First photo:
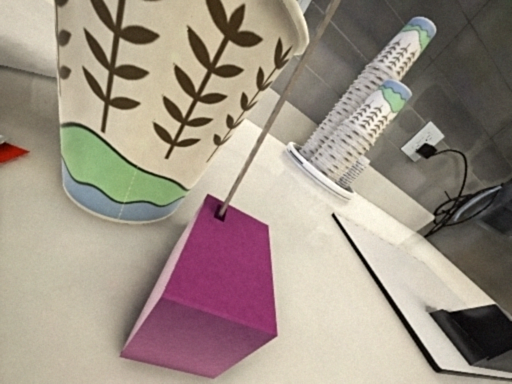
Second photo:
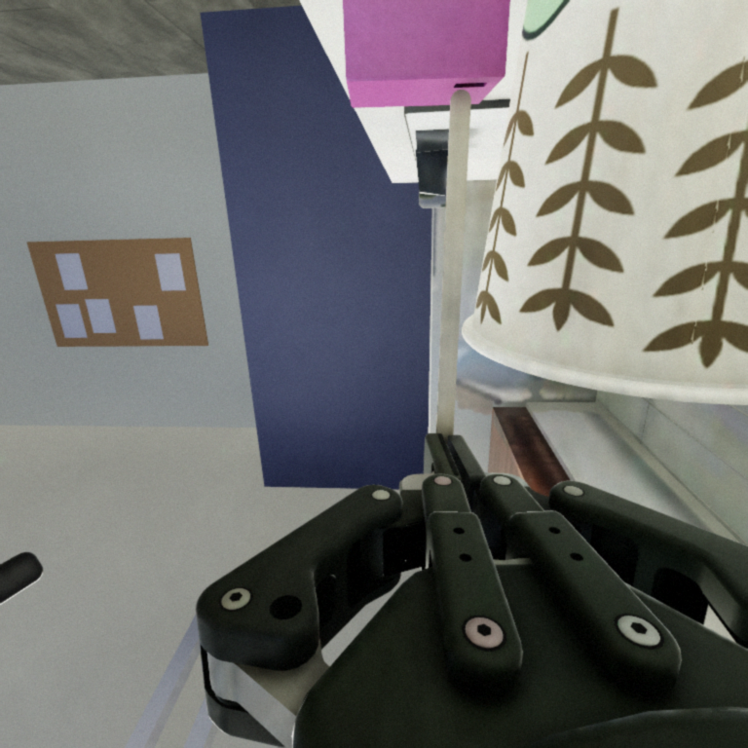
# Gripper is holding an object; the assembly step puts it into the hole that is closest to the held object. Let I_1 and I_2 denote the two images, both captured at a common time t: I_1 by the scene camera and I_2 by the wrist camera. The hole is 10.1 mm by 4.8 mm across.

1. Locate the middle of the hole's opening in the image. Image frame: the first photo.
(220,212)
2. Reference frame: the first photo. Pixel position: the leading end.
(220,214)
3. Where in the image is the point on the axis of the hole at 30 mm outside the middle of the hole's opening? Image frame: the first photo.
(259,157)
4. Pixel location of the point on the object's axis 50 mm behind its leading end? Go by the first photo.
(285,94)
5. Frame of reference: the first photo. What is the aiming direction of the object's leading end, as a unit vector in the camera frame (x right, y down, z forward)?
[-0.47, 0.75, 0.47]
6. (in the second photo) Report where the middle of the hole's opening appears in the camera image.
(470,85)
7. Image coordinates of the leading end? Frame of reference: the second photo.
(461,90)
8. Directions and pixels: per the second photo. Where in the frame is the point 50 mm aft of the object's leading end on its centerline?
(453,251)
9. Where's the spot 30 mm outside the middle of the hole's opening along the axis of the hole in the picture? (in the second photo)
(466,186)
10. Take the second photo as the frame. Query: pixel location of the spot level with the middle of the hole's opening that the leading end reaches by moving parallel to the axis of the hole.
(461,85)
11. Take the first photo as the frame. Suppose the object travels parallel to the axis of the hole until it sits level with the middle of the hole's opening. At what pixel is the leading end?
(218,216)
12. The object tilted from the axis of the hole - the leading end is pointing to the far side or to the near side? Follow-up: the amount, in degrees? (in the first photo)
Far side, 3.1°
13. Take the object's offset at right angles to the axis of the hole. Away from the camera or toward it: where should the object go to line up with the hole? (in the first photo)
Away from it
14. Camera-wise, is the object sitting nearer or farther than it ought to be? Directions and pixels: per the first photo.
nearer
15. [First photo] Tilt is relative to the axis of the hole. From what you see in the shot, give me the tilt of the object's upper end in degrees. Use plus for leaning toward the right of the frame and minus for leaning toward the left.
-5.2°
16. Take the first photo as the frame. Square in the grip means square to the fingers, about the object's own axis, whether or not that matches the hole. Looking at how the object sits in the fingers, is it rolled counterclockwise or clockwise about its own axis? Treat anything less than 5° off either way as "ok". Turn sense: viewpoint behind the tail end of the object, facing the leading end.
ok
